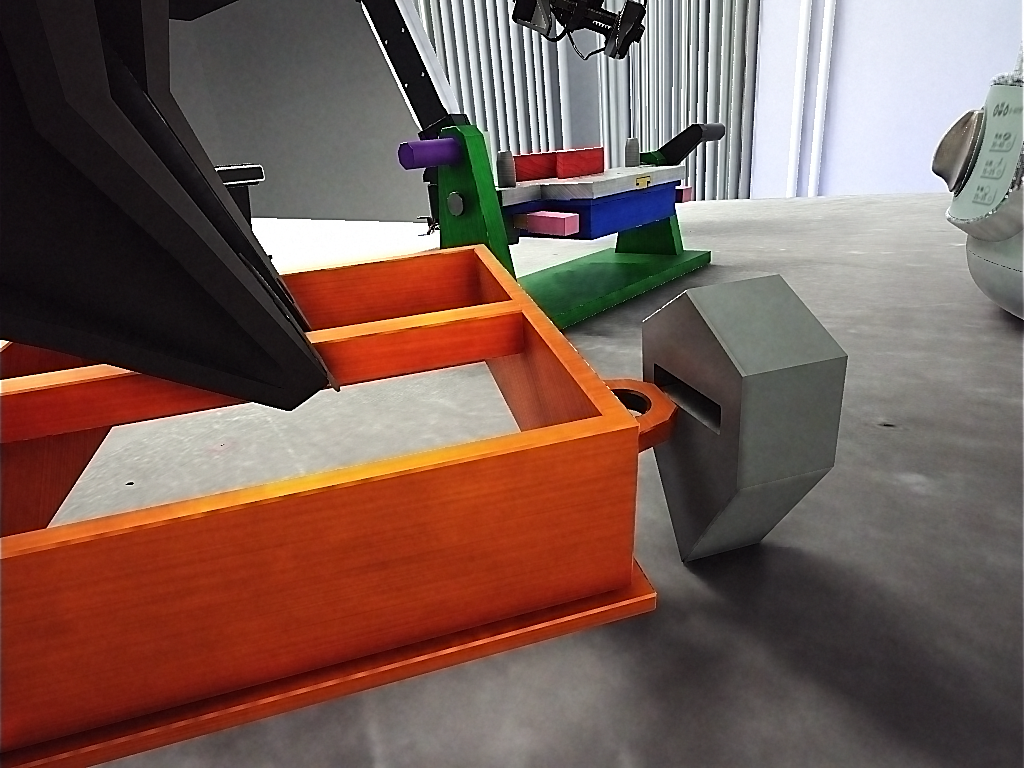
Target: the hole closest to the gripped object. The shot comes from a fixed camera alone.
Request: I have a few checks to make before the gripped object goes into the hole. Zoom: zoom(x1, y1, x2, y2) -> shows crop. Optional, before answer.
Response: zoom(320, 40, 940, 660)
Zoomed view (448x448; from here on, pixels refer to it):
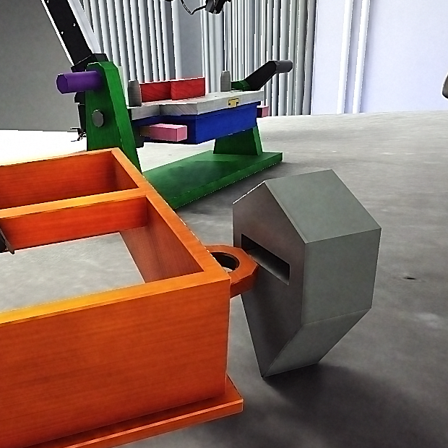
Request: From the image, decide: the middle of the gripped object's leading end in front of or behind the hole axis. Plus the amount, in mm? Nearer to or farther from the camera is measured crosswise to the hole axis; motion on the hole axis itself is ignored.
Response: 8 mm behind
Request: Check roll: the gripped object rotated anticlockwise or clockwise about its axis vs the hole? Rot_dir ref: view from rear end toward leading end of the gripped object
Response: clockwise
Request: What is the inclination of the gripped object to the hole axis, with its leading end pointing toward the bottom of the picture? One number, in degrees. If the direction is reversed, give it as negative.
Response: 0
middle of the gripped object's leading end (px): (249, 263)
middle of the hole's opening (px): (263, 257)
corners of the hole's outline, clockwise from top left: (241, 233), (289, 264), (289, 286), (241, 251)
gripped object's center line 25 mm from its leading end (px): (182, 276)
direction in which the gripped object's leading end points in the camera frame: [0.96, -0.18, 0.19]
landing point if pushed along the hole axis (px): (252, 262)
